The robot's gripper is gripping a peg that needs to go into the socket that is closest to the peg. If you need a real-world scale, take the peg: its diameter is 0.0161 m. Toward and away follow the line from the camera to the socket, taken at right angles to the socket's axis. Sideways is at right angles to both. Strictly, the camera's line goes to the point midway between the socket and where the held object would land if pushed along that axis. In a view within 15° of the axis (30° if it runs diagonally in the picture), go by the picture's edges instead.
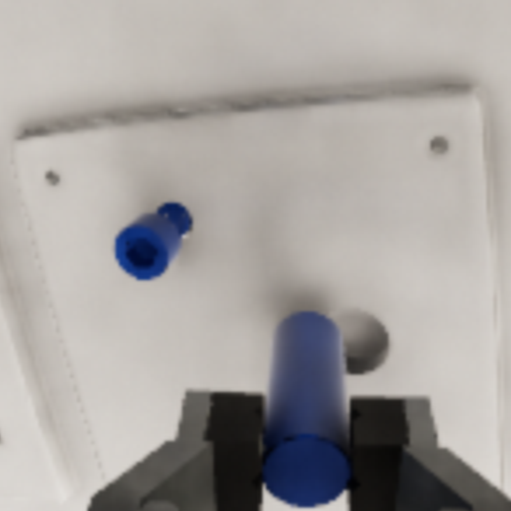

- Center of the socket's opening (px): (352, 342)
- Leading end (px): (307, 342)
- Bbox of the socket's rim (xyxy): [316, 308, 389, 374]
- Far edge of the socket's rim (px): (339, 371)
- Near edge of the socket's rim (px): (365, 312)
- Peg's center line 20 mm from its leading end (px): (306, 388)
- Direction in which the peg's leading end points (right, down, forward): [-0.03, -0.46, 0.89]
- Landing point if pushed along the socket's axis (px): (313, 328)

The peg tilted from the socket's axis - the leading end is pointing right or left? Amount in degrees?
12° left

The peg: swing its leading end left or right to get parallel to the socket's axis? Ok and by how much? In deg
12° right

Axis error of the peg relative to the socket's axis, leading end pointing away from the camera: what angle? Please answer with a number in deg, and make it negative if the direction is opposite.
6
